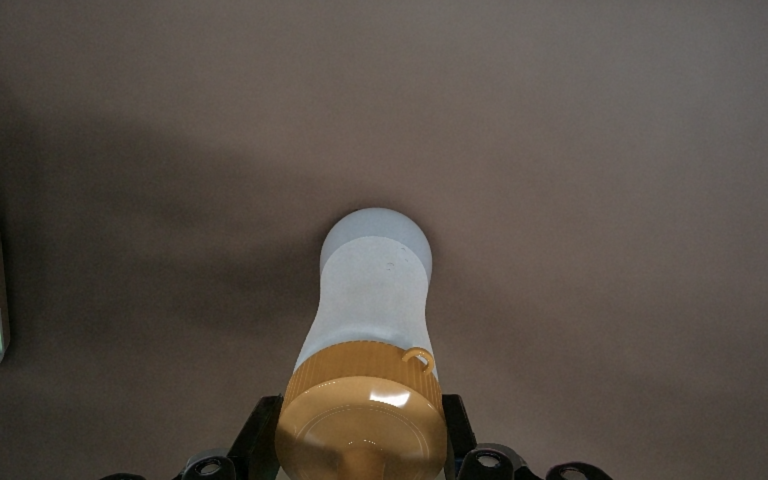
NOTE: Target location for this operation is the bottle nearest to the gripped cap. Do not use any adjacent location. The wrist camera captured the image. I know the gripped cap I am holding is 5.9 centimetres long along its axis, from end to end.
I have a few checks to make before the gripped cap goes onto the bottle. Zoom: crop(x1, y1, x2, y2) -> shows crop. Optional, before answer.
crop(220, 220, 480, 480)
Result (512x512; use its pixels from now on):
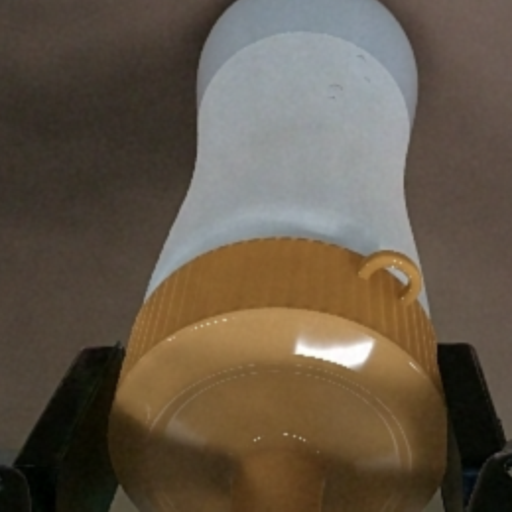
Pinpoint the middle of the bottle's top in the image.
(284, 350)
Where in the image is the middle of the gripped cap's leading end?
(283, 366)
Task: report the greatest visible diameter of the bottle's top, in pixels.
283 px
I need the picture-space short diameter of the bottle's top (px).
237 px
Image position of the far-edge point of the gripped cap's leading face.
(273, 480)
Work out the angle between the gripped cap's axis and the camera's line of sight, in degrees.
42 deg
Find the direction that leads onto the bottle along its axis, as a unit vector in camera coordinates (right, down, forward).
[0.02, -0.31, 0.95]
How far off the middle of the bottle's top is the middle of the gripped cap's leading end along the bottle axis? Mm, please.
4.2 mm
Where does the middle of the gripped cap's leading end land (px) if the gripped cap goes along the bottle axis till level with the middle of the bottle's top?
(285, 350)
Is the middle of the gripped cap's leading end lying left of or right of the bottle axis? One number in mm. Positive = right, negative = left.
0.1
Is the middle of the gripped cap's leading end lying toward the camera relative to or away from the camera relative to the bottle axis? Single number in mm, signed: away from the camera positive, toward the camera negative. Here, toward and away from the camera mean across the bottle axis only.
-0.1
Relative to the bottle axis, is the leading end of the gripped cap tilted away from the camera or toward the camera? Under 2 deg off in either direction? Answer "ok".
toward
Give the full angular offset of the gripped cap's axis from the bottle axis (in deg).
4 deg
